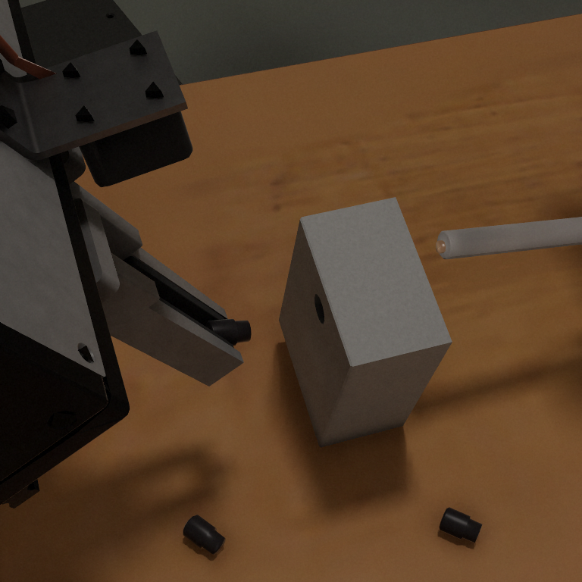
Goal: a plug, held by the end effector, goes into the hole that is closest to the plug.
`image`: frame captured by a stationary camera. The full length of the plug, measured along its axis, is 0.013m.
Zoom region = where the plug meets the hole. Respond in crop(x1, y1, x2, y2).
crop(200, 240, 360, 400)
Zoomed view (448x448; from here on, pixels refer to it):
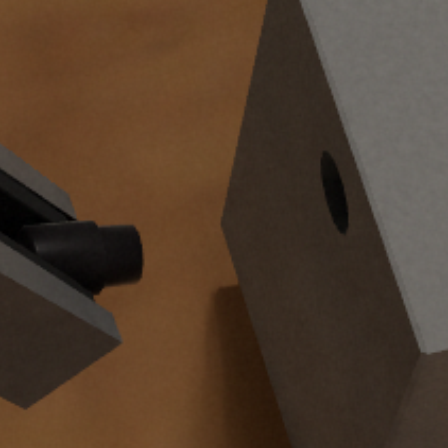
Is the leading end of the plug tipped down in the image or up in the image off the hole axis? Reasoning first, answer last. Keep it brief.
Leading end at (133, 254)
10 mm back along its center line: (44, 261)
If it were straight, that would be at (43, 275)
The difference has a component of 12.5 px up in the image
At about 9.37 px/mm, that's 12.5 / 9.37 = 1.3 mm
Its back end leans asin(1.3 / 10) = 7° that way, so its leading end points down in the image
=> Down
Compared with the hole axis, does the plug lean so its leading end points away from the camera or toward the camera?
Away
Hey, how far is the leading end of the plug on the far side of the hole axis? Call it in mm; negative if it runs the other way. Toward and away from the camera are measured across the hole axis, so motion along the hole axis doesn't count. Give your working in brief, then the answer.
Leading end at (133, 254), hole at (334, 192)
Gap along the axis ≈ 23.0 mm
Pushed straight in, it lands at (335, 206)
Its miss has a component of 2.0 px away from the camera
Scale that way ≈ 2.14 px/mm
Offset = 2.0 / 2.14 = 0.9 mm
=> 0.9
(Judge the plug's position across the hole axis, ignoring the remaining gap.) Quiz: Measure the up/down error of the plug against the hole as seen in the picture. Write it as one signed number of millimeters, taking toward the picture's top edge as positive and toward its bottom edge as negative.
-1.5 mm
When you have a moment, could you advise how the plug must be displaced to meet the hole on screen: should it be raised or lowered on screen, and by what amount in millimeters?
Raised, 1.5 mm
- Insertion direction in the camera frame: [0.95, -0.22, 0.21]
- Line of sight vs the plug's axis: 71°
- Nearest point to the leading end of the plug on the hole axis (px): (131, 240)
